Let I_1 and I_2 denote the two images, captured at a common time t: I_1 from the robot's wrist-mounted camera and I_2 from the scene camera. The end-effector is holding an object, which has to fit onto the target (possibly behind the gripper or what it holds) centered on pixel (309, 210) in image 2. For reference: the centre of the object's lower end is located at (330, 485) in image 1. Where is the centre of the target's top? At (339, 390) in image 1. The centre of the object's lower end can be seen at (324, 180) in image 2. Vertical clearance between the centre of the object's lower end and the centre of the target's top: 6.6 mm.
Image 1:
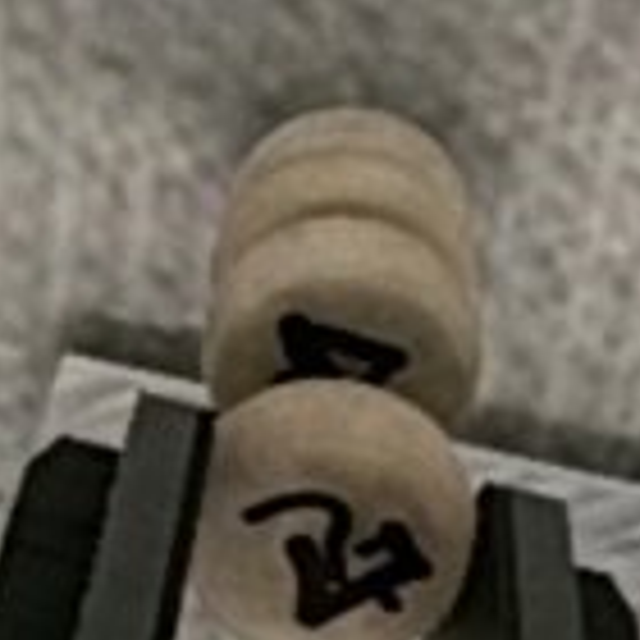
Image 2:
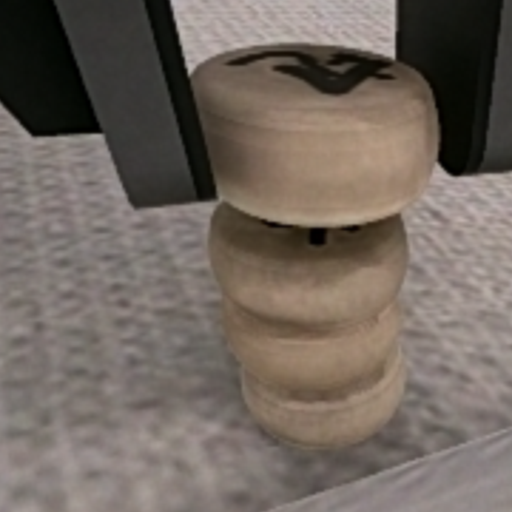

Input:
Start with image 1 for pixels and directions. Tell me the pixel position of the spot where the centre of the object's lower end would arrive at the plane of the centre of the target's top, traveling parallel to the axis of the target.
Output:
(333, 441)

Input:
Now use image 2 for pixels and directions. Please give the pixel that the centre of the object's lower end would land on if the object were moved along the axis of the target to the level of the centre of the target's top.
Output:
(329, 231)

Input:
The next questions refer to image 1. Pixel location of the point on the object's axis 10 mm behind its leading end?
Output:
(324, 557)

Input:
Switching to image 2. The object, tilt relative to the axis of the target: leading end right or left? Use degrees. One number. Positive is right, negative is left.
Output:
1

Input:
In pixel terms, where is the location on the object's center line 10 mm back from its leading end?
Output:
(315, 85)

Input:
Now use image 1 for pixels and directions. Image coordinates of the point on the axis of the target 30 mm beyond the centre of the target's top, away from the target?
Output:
(321, 614)

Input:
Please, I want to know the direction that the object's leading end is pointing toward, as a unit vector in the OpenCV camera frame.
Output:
[0.01, -0.57, 0.82]

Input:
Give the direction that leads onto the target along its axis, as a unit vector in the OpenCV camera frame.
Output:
[0.01, -0.58, 0.81]

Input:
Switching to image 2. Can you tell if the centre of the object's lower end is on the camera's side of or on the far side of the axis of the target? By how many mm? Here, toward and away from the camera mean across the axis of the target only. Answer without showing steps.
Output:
camera's side, 5.2 mm

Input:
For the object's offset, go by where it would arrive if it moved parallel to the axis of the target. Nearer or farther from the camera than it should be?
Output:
nearer

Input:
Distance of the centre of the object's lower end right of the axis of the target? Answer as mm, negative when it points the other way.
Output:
2.1
